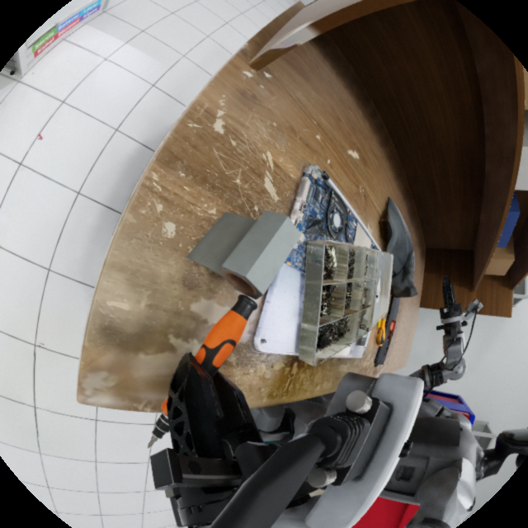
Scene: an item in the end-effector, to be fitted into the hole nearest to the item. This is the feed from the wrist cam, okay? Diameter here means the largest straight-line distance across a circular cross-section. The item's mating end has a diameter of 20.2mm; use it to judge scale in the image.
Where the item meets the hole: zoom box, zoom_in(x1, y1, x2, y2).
zoom_in(160, 230, 310, 380)
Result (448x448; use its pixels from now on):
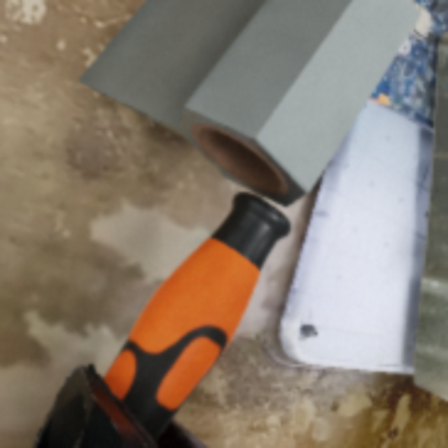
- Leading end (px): (267, 206)
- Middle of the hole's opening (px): (238, 160)
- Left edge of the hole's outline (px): (197, 131)
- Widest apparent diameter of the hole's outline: 101 px
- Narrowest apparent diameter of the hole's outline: 30 px
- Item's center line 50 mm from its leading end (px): (147, 384)
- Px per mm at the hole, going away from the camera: 1.3
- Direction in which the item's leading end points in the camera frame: [0.52, -0.75, 0.40]
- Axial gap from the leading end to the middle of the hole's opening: 2.3 mm
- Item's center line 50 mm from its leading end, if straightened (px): (147, 384)
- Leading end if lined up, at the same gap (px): (232, 168)
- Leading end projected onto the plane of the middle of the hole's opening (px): (272, 198)

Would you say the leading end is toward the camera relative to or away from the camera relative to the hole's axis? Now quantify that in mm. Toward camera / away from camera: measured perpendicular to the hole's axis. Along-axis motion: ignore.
Away, 10.2 mm

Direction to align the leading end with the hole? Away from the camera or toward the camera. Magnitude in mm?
Toward, 10.2 mm

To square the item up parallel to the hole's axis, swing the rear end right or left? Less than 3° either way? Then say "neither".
neither

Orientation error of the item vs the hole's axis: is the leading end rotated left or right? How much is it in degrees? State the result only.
0°

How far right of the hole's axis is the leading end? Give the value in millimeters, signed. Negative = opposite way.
11.3

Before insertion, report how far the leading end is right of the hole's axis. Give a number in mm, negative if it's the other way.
11.3
